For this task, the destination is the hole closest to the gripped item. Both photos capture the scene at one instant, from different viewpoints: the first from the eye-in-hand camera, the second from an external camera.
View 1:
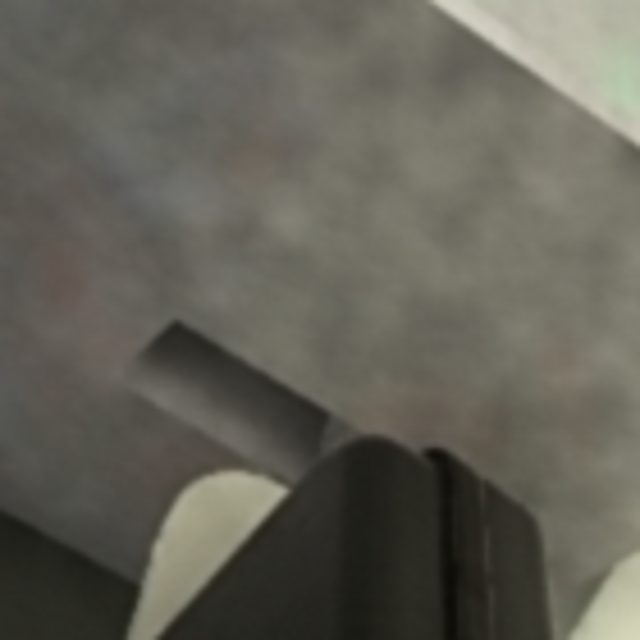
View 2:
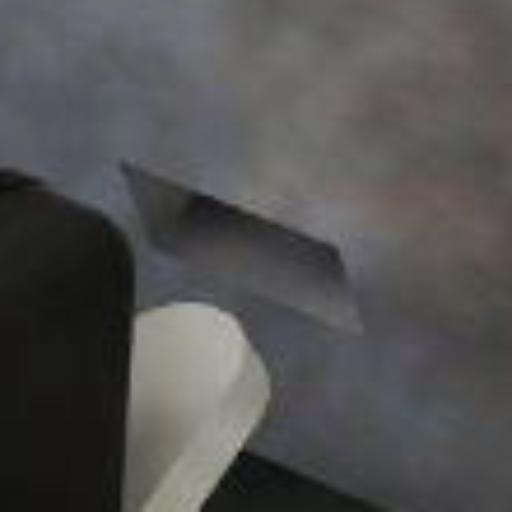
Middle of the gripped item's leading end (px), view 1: [258, 493]
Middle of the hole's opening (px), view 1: [243, 409]
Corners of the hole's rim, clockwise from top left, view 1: [110, 377], [176, 319], [378, 441], [305, 491]
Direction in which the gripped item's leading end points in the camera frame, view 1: [0.19, -0.78, 0.60]
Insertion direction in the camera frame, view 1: [0.24, -0.78, 0.58]
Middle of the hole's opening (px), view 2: [241, 248]
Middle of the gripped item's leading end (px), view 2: [218, 326]
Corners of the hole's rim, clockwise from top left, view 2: [117, 159], [338, 247], [365, 337], [151, 249]
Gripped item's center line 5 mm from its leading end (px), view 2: [163, 404]
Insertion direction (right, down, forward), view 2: [0.54, -0.72, 0.44]
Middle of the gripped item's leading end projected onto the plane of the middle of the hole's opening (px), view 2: [272, 253]
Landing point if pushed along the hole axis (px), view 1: [281, 422]
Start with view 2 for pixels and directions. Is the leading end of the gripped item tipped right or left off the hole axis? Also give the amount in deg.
Left, 0.5°
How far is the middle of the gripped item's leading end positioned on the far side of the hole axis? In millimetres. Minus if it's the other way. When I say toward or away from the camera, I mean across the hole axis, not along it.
-2
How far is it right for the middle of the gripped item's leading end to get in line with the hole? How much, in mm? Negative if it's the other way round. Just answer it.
-1
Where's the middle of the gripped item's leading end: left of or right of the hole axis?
Right
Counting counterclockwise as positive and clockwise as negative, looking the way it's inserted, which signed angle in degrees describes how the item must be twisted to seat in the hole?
-14.7°
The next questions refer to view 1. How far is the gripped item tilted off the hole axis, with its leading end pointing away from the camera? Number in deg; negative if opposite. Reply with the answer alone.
1.4
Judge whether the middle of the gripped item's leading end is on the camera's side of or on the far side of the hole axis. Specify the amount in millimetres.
0 mm
